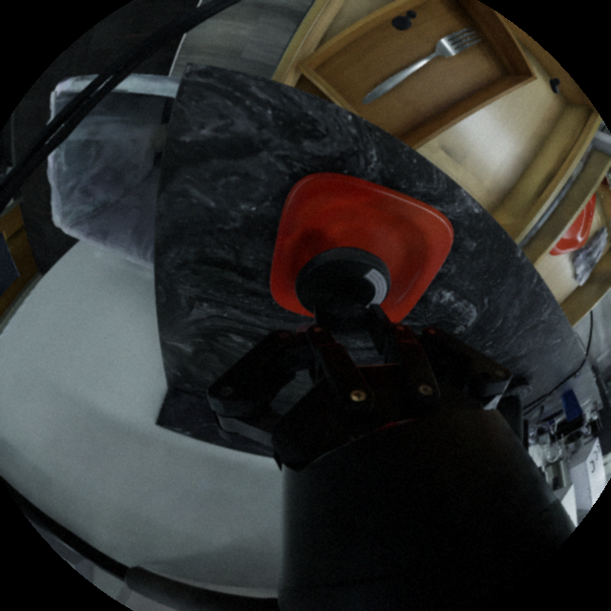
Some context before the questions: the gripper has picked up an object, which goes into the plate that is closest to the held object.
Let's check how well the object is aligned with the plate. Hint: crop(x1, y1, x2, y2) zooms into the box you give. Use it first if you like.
crop(130, 40, 490, 400)
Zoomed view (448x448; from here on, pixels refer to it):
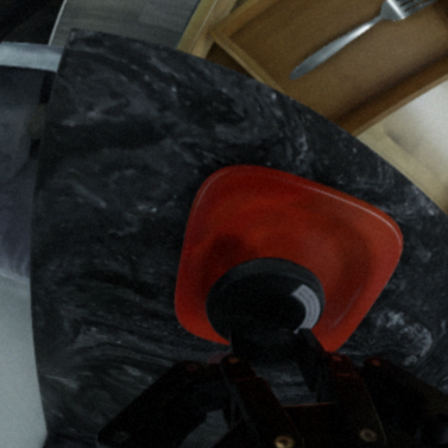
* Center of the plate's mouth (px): (285, 285)
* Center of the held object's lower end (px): (264, 297)
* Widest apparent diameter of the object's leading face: 102 px
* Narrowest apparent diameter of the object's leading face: 71 px
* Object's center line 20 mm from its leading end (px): (267, 321)
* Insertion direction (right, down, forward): [0.07, -0.70, 0.71]
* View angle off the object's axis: 47.0 deg
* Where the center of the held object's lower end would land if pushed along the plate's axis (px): (263, 279)
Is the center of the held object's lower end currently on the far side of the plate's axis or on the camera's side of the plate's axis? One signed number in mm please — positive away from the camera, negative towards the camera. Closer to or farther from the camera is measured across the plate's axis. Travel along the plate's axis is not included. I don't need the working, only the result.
-7
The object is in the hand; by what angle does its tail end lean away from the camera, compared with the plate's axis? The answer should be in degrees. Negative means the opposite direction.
8.4
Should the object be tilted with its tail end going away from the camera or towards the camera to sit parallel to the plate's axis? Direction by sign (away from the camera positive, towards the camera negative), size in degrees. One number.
-8.4
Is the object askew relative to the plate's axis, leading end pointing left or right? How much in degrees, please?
2.9 deg left
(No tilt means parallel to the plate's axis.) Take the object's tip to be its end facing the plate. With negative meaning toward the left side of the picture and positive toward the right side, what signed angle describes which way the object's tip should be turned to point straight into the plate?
+2.9°
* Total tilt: 8.9 deg
